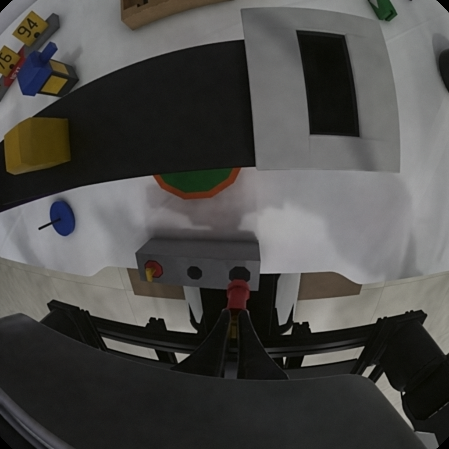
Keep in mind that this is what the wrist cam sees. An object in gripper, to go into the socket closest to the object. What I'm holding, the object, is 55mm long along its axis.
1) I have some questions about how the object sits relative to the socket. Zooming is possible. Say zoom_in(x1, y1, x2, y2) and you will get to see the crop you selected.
zoom_in(180, 240, 310, 370)
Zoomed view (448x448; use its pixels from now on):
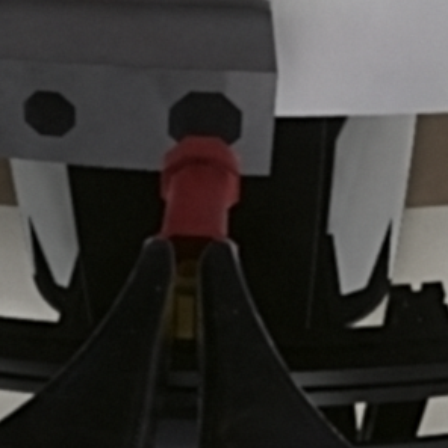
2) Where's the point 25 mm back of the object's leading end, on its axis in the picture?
(195, 225)
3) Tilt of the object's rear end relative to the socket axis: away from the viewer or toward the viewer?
toward
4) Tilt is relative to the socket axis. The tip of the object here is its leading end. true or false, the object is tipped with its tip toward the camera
false
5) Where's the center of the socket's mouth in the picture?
(204, 123)
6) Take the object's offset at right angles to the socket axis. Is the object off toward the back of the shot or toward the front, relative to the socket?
Toward the front
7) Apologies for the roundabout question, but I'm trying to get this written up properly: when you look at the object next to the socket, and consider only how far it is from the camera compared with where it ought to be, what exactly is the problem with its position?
It's too close to the camera
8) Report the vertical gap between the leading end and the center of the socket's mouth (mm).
26.3 mm
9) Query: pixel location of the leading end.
(202, 166)
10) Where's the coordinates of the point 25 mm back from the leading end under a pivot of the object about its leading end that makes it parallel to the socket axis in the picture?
(196, 228)
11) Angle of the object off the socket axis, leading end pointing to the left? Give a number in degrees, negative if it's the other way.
-0.5
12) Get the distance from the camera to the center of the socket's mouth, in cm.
21.5 cm
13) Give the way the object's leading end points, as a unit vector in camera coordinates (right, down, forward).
[0.12, -0.29, 0.95]
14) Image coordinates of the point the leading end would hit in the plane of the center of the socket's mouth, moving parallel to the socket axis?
(206, 113)
